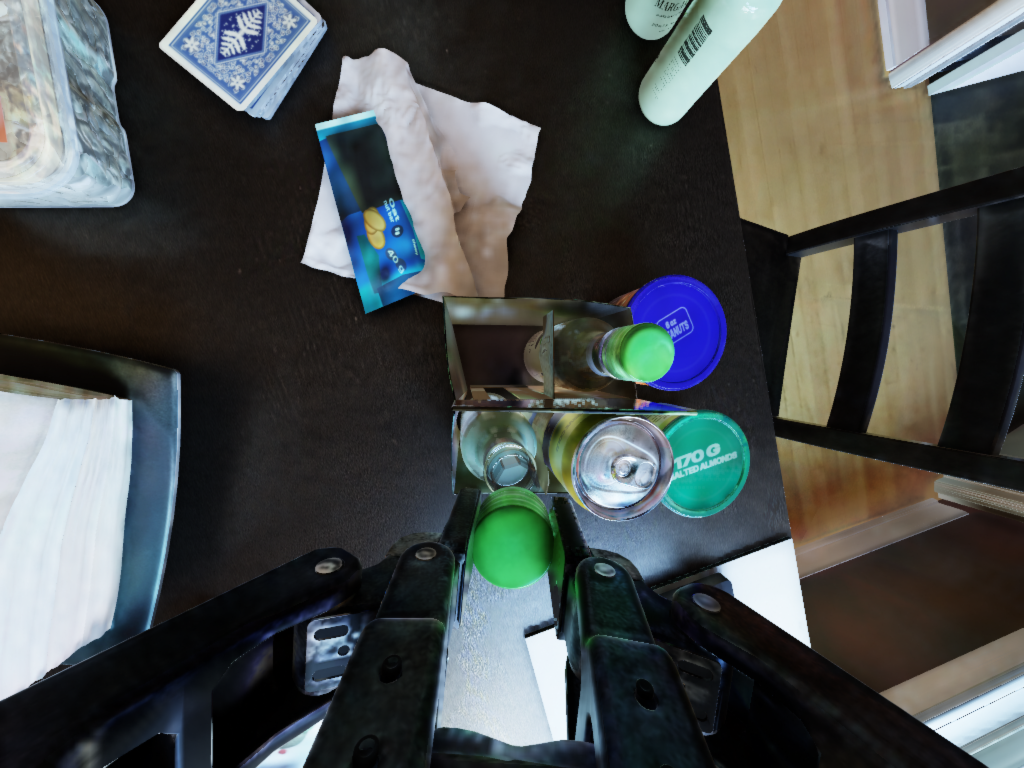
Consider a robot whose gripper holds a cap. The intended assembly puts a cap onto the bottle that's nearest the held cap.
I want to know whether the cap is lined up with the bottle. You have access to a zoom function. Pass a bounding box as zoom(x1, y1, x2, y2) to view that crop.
zoom(430, 450, 570, 590)
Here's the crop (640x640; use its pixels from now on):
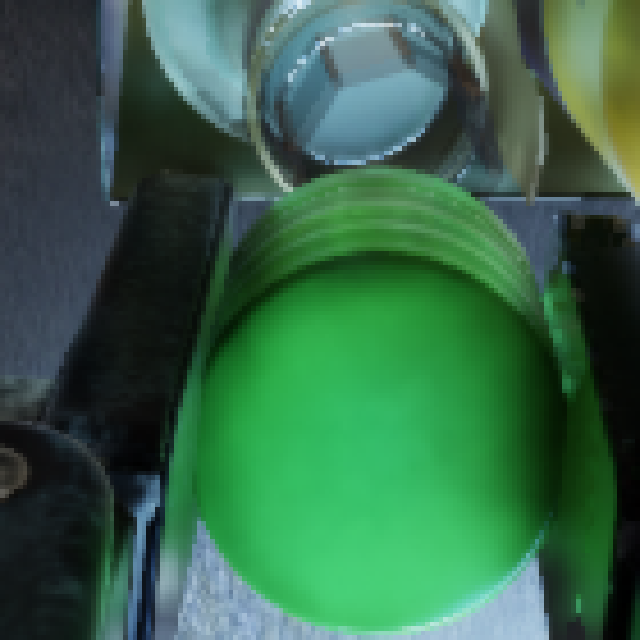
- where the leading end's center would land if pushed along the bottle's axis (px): [341, 211]
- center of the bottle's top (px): [397, 164]
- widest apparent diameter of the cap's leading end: 335 px
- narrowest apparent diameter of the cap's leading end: 332 px
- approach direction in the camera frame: [-0.15, -0.07, 0.99]
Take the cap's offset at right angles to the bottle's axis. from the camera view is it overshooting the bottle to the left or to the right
to the left
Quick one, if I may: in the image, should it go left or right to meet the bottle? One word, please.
right
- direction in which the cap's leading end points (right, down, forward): [0.00, 0.00, 1.00]
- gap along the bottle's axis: 23 mm
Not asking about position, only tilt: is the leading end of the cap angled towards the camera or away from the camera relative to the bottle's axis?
away
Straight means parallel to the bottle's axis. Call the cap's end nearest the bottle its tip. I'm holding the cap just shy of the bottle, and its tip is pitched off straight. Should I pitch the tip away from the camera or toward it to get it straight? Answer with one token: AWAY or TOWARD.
TOWARD
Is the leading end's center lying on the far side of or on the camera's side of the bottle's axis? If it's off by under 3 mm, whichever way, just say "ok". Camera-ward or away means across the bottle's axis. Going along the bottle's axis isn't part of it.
ok
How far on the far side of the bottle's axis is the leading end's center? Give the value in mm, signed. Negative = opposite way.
2
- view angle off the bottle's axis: 23°
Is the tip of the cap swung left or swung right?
It's swung right.
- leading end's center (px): [378, 332]
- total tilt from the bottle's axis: 10°
